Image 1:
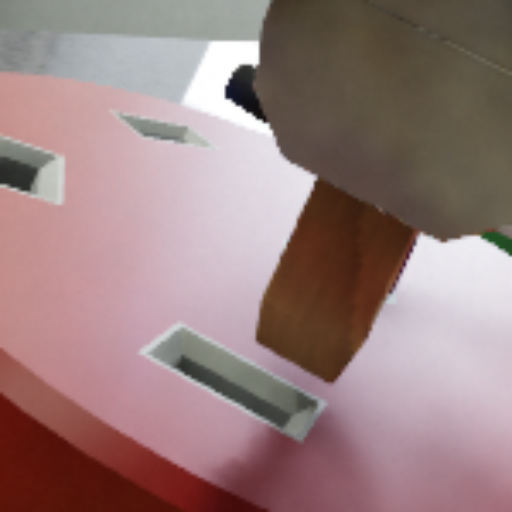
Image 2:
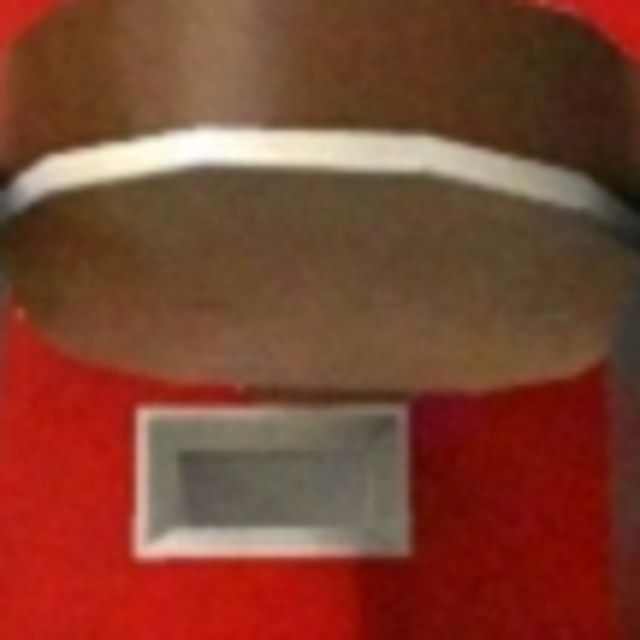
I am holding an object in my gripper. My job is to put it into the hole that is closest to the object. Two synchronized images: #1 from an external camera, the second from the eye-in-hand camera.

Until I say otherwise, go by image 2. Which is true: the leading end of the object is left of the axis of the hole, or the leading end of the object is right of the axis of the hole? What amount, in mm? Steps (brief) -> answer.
Lower end at (331, 388), hole at (272, 480)
Gap along the axis ≈ 1.6 mm
Pushed straight in, it lands at (331, 398)
Its miss has a component of 62.4 px right
Scale that way ≈ 19.41 px/mm
Offset = 62.4 / 19.41 = 3.2 mm
So: right, 3.2 mm
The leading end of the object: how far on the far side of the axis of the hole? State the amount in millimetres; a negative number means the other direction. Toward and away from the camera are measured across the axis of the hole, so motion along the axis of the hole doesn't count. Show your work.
Image 2: lower end at (331, 388), hole at (272, 480)
Image 1: lower end at (294, 361), hole at (236, 378)
Let g be the gap along the axis, d the offset away from image 2's camera, and s the offset to the right in image 2
s ≈ 3.2 mm
In image 2 it looks 4.5 mm out along the axis: 0.28 g + 0.96 d - 0.03 s = 4.5
In image 1 it looks 3.1 mm out along the axis: 0.91 g + 0.42 d - 0.05 s = 3.1
Solving: g = 1.6 mm, d = 4.3 mm
So: 4.3
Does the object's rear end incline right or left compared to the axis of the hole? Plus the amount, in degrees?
left, 1°
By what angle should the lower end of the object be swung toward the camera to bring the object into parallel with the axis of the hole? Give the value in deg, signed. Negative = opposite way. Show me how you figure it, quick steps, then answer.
If it were straight, the object would be seen about 18° from end-on
It's seen about 14° from end-on
Its rear end leans 18 - 14 = 4° toward the camera, so its lower end points away from the camera
So: 4
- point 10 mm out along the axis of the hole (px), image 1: (291, 265)
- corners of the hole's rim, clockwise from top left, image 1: (155, 354), (185, 331), (312, 401), (292, 430)
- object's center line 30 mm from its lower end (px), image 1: (447, 33)
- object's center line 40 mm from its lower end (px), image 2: (319, 143)
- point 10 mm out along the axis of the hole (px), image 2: (268, 422)
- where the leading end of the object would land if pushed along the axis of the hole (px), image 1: (286, 378)
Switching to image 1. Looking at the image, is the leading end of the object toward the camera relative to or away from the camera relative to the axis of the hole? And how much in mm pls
away, 4.0 mm
